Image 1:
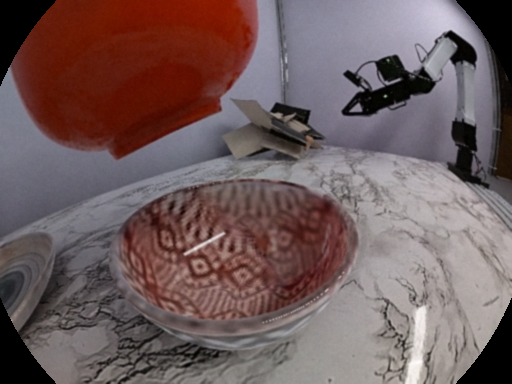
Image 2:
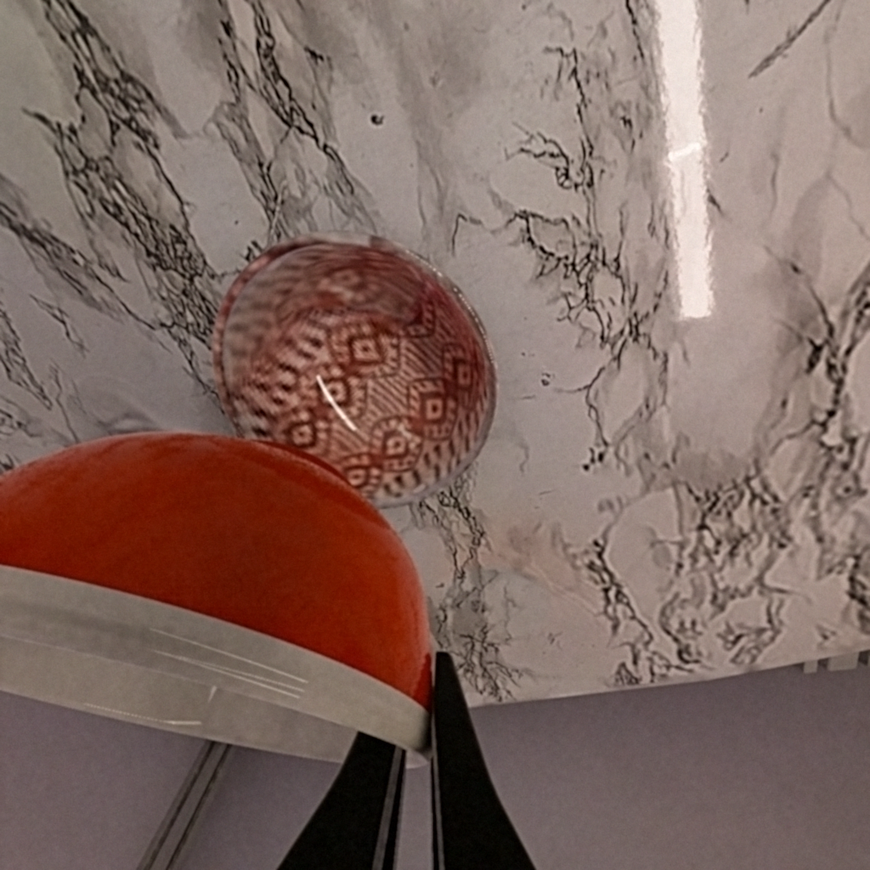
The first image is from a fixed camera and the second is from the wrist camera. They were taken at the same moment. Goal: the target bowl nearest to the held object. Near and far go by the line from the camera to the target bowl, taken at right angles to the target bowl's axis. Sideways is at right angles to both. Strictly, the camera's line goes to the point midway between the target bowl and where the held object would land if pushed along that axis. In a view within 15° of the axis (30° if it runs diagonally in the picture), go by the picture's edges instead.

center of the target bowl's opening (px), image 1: (229, 214)
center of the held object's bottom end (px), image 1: (168, 134)
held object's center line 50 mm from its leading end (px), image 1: (135, 42)
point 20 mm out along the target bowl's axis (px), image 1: (224, 174)
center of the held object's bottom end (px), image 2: (288, 494)
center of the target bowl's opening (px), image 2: (352, 396)
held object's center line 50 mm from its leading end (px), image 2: (198, 660)
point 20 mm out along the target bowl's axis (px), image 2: (336, 415)
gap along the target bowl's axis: 40.8 mm
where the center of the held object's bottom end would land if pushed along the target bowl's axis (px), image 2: (329, 439)
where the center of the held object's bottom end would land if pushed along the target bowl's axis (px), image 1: (181, 215)

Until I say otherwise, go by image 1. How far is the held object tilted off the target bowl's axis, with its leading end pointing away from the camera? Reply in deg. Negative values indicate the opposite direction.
0.7

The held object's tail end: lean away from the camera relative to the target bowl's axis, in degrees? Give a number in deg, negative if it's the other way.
-0.7

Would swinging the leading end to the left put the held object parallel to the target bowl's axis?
yes

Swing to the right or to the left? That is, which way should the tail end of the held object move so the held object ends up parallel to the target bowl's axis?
right

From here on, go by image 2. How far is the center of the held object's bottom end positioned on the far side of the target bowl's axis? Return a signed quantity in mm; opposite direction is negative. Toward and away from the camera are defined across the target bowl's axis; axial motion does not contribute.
24.4

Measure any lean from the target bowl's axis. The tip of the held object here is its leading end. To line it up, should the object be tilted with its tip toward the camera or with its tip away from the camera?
Tilt it 14.4° with its tip away from the camera.
